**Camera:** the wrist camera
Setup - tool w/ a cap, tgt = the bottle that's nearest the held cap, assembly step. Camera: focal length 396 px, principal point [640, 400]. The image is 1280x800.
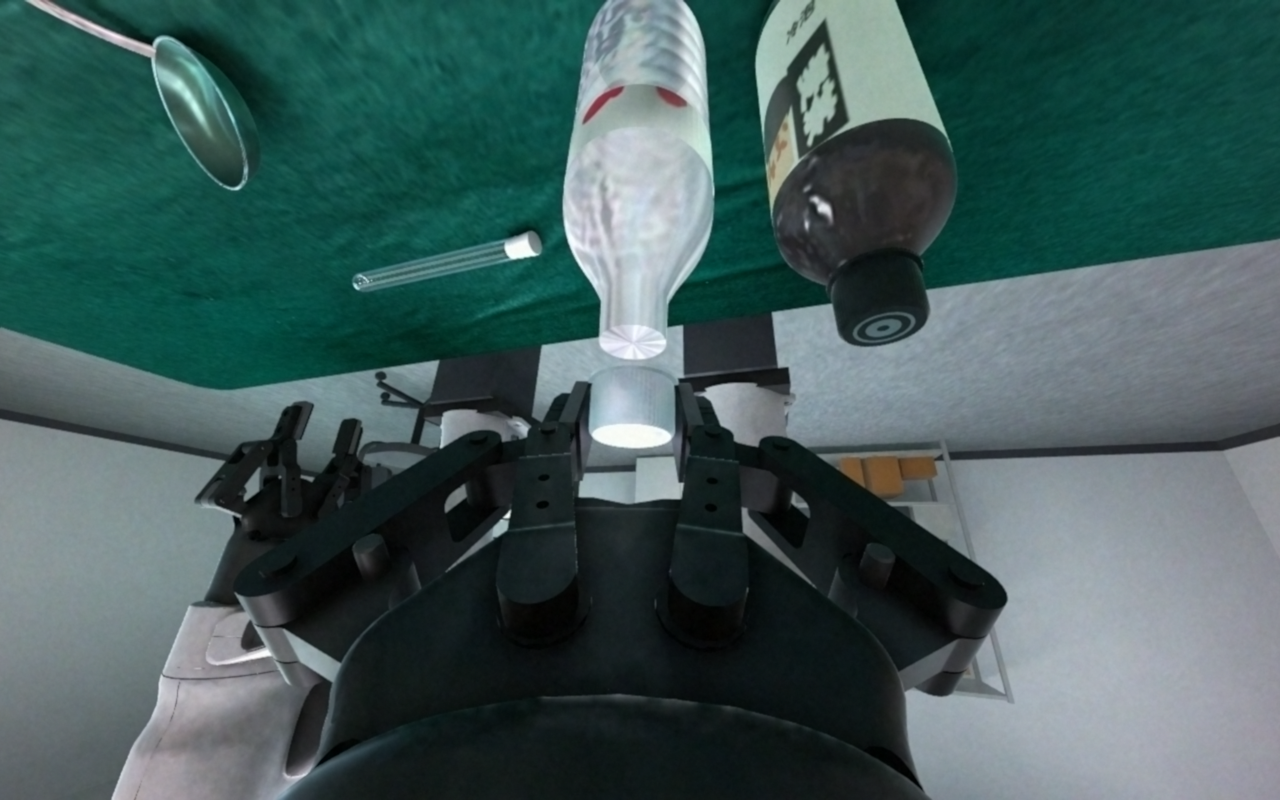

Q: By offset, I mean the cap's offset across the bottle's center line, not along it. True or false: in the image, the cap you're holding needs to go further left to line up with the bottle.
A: True
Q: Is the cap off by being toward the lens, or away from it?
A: Away from the lens, 5.4 mm.
